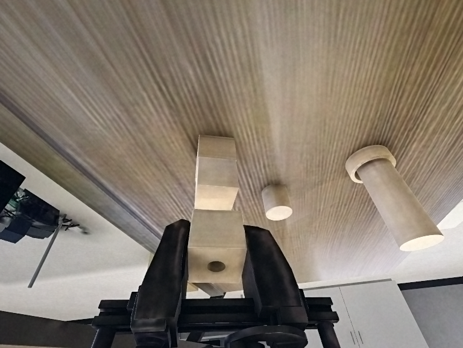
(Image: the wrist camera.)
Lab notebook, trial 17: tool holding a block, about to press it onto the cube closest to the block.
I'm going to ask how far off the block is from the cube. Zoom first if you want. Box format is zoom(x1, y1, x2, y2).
zoom(140, 150, 300, 310)
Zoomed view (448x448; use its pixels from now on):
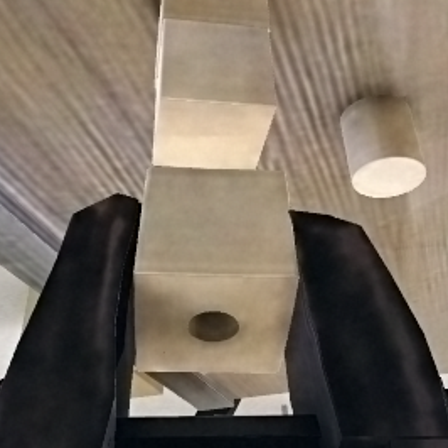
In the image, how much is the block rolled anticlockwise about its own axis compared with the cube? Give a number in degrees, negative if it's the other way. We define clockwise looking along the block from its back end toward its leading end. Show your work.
Across its leading end, its midline runs from (146, 213) to (277, 218)
Matched to the cube, that would run from (146, 210) to (276, 221)
So it's rolled about 4° anticlockwise
Answer: 4
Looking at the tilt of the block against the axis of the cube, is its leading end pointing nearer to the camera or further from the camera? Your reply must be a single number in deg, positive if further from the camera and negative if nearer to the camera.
15
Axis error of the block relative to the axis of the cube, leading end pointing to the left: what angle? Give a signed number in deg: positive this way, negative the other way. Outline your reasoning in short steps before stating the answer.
Leading end at (212, 216)
20 mm back along its center line: (212, 293)
If it were straight, that would be at (213, 306)
The difference has a component of 1.3 px to the left
At about 5.05 px/mm, that's 1.3 / 5.05 = 0.3 mm
Its back end leans asin(0.3 / 20) = 1° that way, so its leading end points to the right
Answer: -1
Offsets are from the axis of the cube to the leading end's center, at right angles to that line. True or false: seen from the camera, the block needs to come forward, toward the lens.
False
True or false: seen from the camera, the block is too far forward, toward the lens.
True
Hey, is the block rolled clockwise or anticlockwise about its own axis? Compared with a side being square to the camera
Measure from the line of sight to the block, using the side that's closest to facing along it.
Clockwise
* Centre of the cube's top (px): (211, 138)
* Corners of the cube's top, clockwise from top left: (158, 99), (278, 107), (255, 172), (151, 166)
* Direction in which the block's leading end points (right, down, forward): [-0.05, -0.56, 0.83]
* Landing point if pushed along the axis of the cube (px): (211, 116)
